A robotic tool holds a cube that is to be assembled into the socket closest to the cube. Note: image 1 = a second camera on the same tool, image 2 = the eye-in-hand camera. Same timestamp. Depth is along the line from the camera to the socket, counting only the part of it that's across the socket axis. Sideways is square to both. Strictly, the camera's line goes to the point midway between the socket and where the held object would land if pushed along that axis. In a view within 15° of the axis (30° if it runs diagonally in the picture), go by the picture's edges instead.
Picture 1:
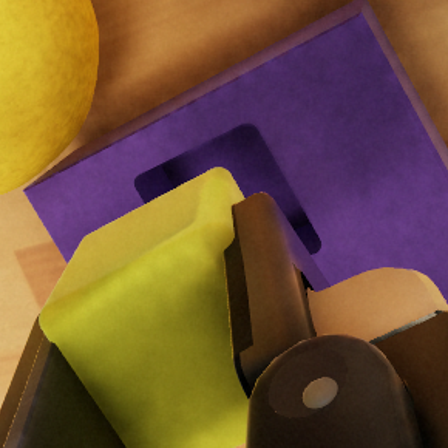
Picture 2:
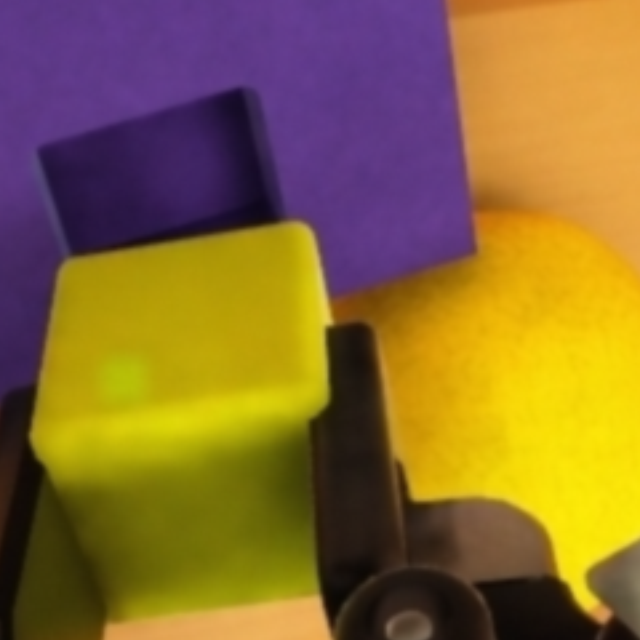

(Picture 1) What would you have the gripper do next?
Swing the cube's back end 8.5° left and 9.6° farther from the camera, pivoting on its leading end. Then guide it straight in.
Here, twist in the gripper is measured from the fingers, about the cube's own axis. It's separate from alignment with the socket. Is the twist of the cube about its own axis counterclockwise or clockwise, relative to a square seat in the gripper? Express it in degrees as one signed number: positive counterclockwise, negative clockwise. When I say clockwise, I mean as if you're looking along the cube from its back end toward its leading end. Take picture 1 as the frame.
-2.2
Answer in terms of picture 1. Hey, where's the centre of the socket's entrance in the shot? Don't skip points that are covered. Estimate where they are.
(224, 212)
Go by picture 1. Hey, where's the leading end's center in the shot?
(192, 269)
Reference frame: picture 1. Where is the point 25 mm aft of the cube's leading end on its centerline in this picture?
(181, 348)
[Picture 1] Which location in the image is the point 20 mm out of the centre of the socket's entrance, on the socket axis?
(200, 258)
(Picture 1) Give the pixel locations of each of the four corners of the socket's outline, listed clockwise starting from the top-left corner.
(130, 178), (252, 119), (325, 249), (199, 296)
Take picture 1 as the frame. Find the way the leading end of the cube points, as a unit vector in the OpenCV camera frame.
[0.12, -0.19, 0.97]
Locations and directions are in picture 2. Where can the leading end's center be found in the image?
(208, 329)
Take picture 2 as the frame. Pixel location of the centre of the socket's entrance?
(168, 209)
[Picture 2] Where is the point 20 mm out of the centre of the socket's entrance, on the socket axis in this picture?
(199, 300)
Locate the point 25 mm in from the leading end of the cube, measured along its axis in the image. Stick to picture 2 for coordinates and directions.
(205, 490)
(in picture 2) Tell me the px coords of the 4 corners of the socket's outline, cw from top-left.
(26, 149), (256, 81), (296, 263), (87, 328)
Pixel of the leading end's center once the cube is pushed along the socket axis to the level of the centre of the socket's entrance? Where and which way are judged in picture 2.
(169, 212)
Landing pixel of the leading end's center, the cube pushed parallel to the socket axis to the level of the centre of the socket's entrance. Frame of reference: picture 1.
(223, 211)
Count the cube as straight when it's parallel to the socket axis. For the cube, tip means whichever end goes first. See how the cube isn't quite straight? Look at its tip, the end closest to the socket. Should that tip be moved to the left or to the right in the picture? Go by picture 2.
Left
